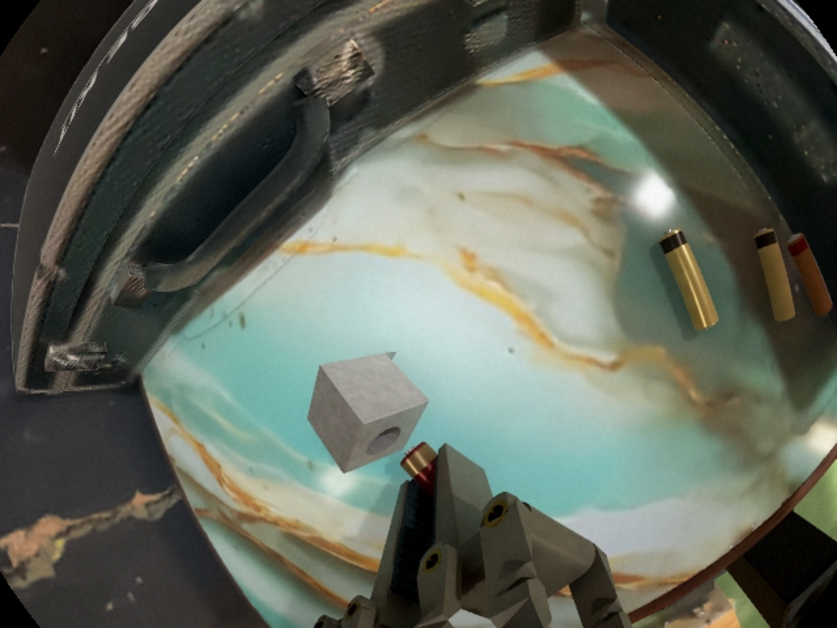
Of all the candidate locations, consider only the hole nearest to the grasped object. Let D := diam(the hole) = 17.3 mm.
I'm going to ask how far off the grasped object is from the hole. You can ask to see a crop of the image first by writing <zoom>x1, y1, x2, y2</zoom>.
<zoom>320, 380, 460, 520</zoom>
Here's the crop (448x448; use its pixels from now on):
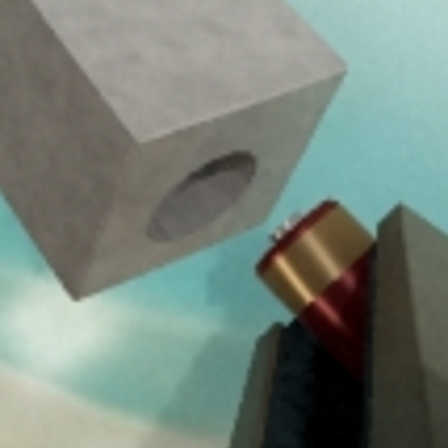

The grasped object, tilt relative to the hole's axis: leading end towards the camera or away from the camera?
towards

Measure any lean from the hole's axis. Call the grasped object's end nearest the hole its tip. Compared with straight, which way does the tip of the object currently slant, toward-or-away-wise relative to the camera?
Toward the camera

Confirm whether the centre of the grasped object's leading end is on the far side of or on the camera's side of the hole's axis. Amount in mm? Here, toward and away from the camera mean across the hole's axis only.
1 mm to the camera's side

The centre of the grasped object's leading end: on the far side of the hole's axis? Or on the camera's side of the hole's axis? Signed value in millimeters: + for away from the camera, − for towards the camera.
-1

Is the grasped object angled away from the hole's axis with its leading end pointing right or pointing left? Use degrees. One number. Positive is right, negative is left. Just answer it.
-3

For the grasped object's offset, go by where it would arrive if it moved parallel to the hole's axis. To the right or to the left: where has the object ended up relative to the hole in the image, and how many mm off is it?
To the right, 6 mm

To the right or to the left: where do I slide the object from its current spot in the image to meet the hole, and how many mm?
To the left, 6 mm
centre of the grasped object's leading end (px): (283, 224)
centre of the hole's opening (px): (203, 198)
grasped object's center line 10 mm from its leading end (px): (339, 281)
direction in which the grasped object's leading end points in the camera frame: [-0.69, -0.63, 0.35]
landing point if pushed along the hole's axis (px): (236, 169)
